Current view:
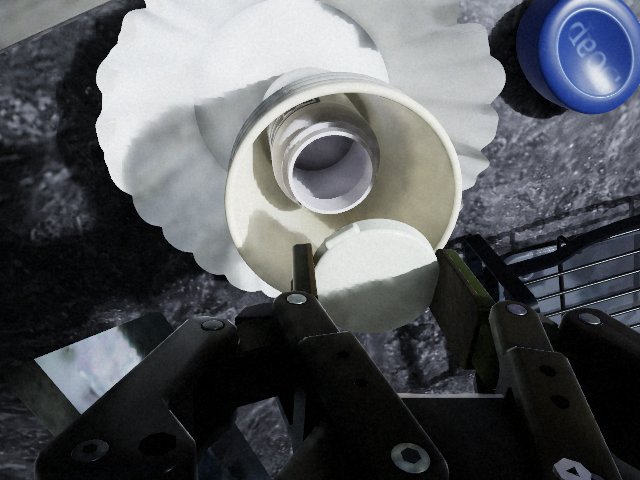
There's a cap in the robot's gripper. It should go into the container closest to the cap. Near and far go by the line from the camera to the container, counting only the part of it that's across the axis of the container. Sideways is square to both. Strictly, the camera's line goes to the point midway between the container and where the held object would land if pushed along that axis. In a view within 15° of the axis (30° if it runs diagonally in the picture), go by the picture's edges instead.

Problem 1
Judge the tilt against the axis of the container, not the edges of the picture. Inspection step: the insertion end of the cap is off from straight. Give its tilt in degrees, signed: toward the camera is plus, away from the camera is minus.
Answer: 5.7°
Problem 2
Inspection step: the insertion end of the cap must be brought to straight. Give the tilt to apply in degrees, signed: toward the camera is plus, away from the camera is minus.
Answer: -5.7°
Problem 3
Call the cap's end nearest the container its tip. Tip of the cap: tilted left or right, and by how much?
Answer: Right by 5.2°
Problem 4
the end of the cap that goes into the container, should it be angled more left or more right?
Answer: left
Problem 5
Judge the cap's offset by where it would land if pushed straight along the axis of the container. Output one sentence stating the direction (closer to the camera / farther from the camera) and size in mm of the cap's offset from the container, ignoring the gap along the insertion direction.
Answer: The cap is 18.6 mm farther from the camera.
